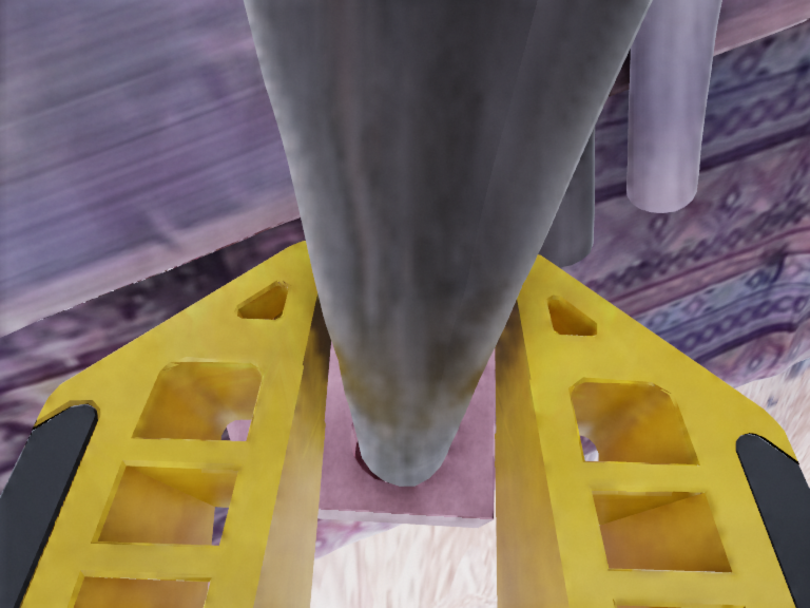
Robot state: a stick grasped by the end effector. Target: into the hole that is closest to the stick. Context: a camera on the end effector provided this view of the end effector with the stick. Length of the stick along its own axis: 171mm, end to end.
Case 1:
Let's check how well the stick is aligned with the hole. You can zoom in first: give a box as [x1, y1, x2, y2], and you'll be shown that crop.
[300, 330, 520, 550]
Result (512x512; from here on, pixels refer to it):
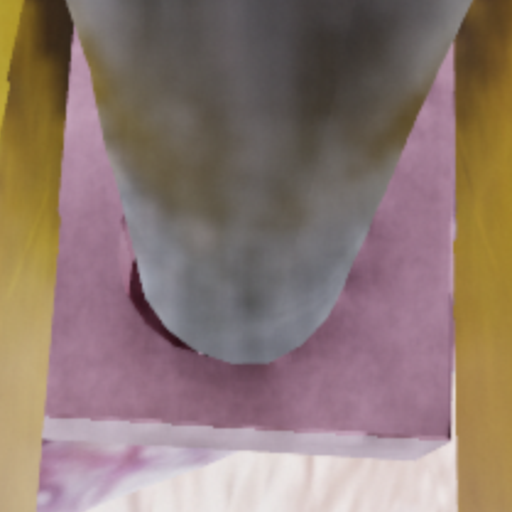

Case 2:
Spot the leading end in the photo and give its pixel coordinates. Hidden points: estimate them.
(242, 257)

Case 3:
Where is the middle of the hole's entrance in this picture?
(221, 250)

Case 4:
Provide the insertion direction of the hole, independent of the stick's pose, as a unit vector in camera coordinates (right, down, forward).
[-0.02, 0.35, 0.94]

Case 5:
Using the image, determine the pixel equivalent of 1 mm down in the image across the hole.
8.8

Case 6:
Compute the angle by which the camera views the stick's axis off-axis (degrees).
10

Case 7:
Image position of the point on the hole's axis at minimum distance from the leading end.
(222, 227)

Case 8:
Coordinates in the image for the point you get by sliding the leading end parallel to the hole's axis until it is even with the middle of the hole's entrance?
(239, 278)

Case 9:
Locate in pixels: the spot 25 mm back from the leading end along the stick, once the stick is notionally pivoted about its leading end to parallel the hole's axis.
(248, 209)

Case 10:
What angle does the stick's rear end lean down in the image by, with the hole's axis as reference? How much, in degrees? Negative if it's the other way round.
0

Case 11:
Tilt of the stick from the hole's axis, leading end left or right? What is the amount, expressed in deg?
0°

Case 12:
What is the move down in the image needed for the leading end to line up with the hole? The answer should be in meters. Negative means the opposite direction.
-0.0032

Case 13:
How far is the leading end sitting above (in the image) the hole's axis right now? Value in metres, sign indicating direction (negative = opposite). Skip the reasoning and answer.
-0.0032

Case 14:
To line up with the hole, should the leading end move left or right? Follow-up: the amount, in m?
0.0021 m left

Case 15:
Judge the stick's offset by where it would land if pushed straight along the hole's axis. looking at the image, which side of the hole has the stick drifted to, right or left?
right
